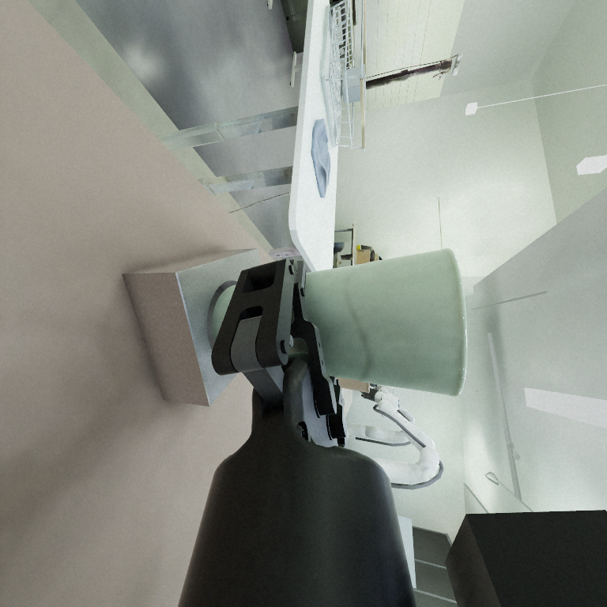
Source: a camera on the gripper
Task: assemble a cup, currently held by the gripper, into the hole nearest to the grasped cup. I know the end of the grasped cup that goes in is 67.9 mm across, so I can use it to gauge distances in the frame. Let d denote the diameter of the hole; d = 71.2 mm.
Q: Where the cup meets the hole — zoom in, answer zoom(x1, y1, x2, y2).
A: zoom(150, 100, 490, 440)
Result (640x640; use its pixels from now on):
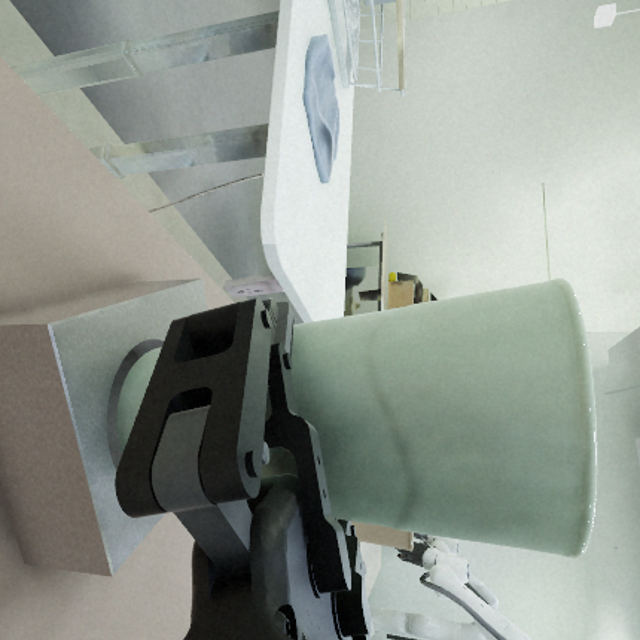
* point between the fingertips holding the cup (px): [294, 386]
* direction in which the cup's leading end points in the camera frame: [-0.92, 0.04, 0.39]
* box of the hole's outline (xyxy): [106, 338, 192, 493]
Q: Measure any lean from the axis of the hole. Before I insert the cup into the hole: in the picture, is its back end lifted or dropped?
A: Lifted
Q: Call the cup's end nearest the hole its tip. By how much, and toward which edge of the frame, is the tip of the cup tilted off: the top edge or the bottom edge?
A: 2° toward the bottom edge
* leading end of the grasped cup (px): [166, 417]
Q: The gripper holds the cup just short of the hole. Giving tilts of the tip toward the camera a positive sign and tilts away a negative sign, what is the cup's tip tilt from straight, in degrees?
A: -8°
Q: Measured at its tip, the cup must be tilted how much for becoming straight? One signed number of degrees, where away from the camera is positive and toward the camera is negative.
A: -8°
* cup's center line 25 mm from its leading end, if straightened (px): [216, 419]
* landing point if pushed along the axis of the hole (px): [156, 417]
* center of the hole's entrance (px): [156, 415]
